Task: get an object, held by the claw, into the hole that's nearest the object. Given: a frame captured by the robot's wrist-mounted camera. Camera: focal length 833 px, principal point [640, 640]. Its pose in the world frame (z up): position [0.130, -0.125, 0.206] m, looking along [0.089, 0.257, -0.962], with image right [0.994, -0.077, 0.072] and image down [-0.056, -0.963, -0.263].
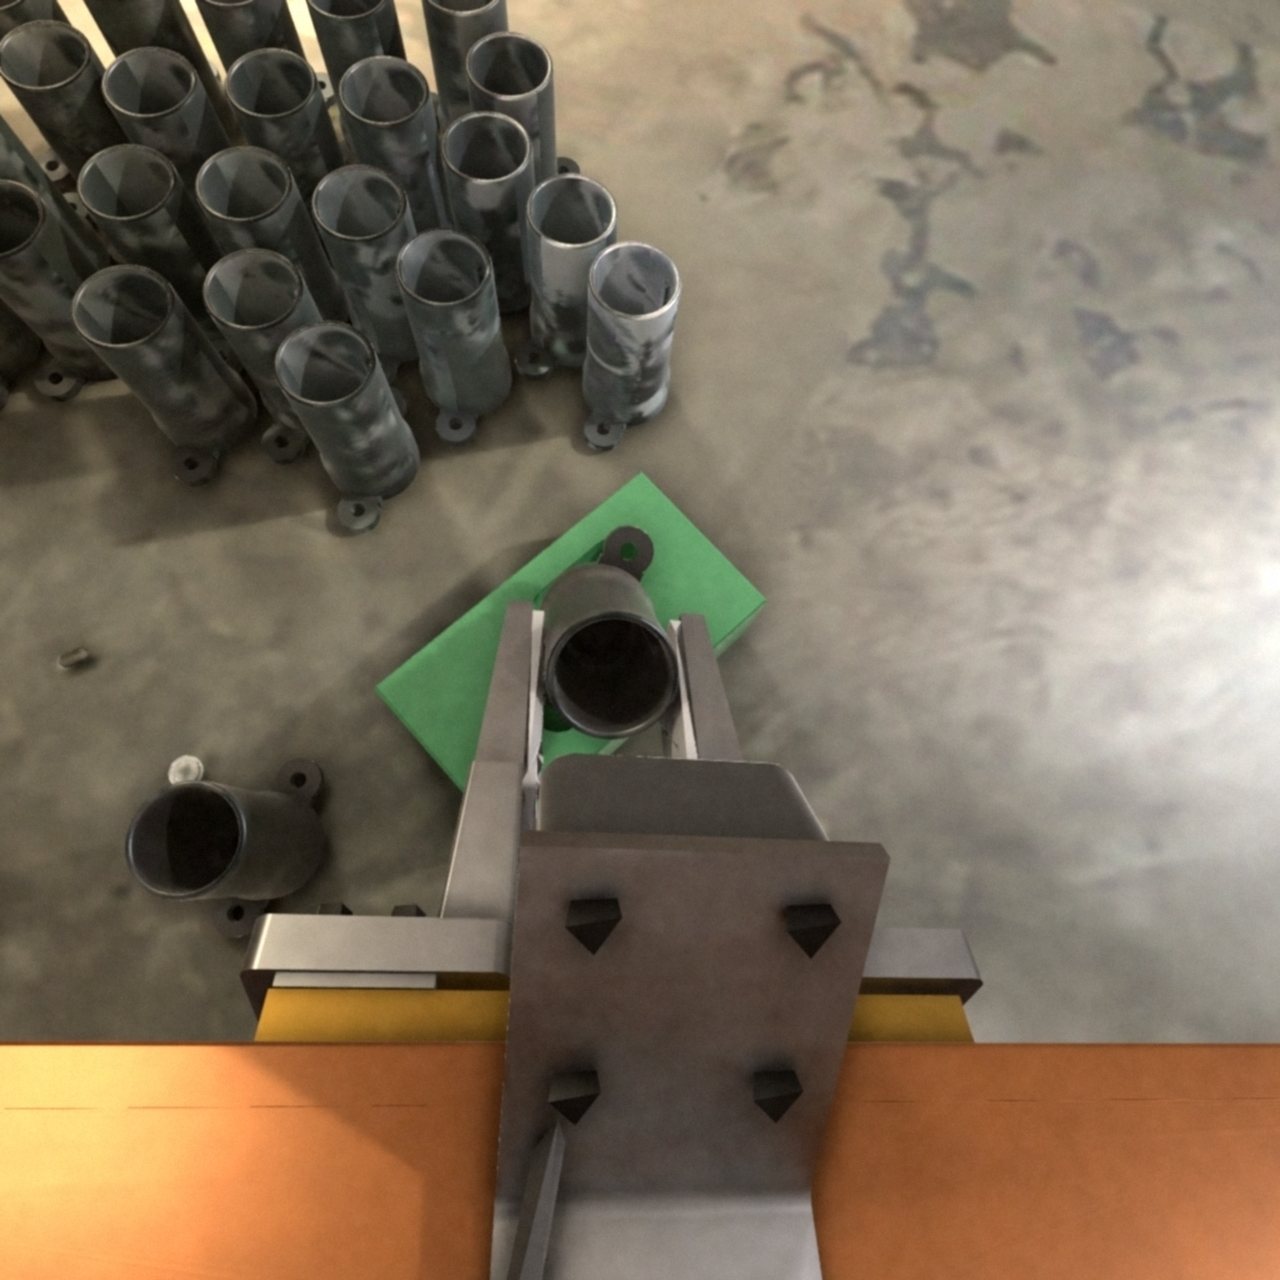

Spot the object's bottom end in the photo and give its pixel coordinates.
[595, 617]
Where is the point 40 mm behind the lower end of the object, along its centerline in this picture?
[610, 669]
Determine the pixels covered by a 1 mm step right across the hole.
4.5
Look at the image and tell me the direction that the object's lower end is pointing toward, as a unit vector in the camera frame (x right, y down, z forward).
[-0.11, -0.24, 0.96]
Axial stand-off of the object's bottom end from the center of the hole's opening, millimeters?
9.7 mm
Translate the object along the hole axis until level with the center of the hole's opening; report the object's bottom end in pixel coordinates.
[594, 630]
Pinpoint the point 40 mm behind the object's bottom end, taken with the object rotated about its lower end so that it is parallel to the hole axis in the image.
[600, 547]
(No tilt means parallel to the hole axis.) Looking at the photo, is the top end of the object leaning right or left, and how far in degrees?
Right, 4.0°
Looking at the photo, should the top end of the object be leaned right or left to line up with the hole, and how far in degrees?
Left, 4.0°
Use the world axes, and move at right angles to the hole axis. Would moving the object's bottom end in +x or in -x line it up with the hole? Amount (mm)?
-x, 1.6 mm
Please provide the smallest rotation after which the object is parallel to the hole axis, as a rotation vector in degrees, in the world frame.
[-29, -1, 0]
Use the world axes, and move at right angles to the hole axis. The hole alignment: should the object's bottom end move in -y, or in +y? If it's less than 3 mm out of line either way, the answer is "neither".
neither
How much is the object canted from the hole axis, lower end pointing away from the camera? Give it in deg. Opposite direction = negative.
28.8
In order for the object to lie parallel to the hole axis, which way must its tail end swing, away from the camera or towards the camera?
Away
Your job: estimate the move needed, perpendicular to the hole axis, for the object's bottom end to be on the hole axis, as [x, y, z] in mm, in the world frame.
[-1.6, -0.1, 0.0]
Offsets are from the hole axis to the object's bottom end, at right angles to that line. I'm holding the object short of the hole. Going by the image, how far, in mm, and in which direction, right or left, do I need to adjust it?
1.6 mm, left
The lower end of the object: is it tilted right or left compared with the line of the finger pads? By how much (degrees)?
Right, 0.1 degrees
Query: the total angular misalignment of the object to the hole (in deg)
29.0 degrees
